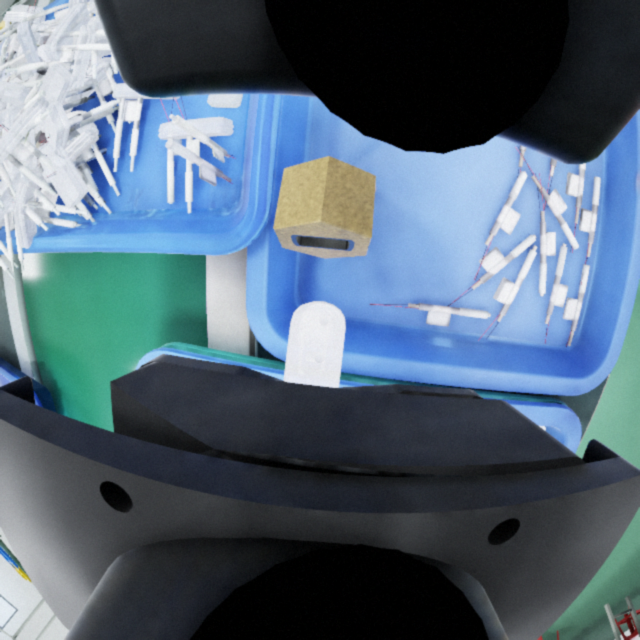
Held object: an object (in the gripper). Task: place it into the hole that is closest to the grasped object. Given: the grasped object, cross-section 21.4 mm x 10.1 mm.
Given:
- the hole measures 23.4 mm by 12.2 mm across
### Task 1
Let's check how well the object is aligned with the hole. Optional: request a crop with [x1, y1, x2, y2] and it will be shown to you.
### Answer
[220, 180, 490, 450]
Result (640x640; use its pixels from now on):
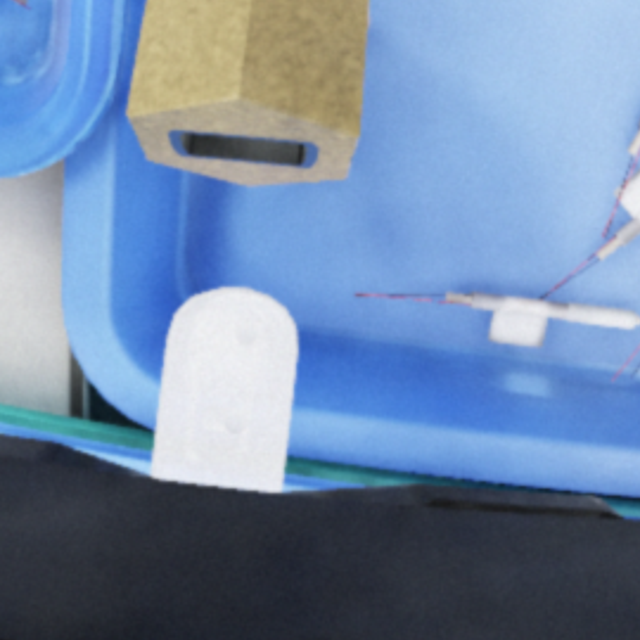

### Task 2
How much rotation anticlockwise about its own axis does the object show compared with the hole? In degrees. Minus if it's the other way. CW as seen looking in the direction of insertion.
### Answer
-27.0

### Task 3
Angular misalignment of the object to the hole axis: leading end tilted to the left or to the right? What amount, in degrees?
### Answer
0.0°

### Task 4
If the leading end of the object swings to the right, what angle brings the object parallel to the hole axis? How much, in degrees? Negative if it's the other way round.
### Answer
0.0

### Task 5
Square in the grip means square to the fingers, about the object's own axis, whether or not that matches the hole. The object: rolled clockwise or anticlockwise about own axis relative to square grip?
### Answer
Clockwise

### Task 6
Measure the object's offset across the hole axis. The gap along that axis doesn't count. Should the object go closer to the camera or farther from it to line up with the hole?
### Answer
Farther

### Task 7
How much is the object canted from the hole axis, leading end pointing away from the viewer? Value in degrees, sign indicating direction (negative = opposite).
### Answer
-0.4
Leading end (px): (238,290)
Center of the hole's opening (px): (243,149)
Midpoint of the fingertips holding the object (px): (211,522)
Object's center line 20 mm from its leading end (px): (224,407)
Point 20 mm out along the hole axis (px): (231,252)
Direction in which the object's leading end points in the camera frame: [0.11, -0.99, 0.10]
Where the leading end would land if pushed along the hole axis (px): (256,135)
